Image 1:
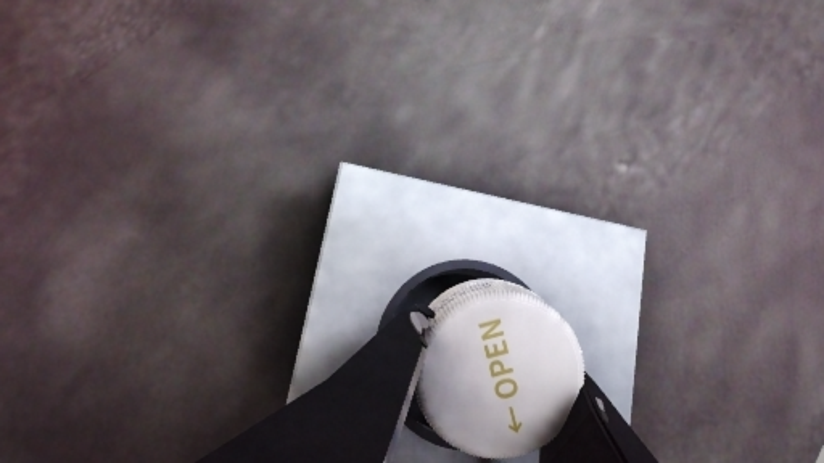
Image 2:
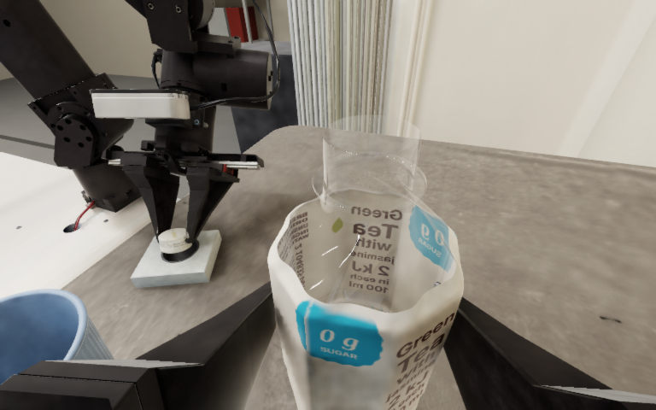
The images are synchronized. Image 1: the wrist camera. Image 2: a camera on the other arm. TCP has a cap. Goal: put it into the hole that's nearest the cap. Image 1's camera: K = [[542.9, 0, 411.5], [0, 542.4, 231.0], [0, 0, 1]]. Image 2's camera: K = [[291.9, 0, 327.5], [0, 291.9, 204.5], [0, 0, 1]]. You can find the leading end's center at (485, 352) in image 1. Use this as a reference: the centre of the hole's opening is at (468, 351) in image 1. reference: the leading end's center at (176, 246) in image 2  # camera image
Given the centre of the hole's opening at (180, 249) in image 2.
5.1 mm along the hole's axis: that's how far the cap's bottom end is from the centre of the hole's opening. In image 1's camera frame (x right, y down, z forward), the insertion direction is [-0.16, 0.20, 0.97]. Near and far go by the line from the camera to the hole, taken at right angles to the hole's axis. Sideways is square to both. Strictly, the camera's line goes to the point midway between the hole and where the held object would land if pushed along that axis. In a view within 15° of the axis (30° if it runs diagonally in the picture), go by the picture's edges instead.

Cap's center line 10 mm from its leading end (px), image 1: (495, 368)
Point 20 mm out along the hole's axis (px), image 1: (497, 353)
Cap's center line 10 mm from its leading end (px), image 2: (175, 238)
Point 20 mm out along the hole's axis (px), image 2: (174, 235)
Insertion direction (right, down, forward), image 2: [0.03, 0.81, 0.59]
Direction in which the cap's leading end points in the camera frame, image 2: [-0.02, 0.94, 0.35]
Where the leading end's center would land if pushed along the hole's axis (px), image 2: (178, 249)
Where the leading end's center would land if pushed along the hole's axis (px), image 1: (478, 352)
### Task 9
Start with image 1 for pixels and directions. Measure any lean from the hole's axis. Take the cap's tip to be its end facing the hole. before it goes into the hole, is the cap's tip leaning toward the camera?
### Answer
no
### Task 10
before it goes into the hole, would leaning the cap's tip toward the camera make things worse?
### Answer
no
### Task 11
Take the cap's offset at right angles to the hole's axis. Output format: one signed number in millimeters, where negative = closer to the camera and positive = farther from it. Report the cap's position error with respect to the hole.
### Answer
2.3
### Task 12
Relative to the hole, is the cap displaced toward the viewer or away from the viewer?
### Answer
Away from the viewer
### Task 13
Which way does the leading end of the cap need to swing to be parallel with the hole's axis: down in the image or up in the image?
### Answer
Down
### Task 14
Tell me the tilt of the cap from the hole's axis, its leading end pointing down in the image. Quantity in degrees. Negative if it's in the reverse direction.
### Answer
-15
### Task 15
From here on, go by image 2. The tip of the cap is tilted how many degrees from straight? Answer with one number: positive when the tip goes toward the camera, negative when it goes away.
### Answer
+11°
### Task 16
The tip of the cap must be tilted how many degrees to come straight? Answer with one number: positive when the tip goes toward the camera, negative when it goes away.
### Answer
-11°
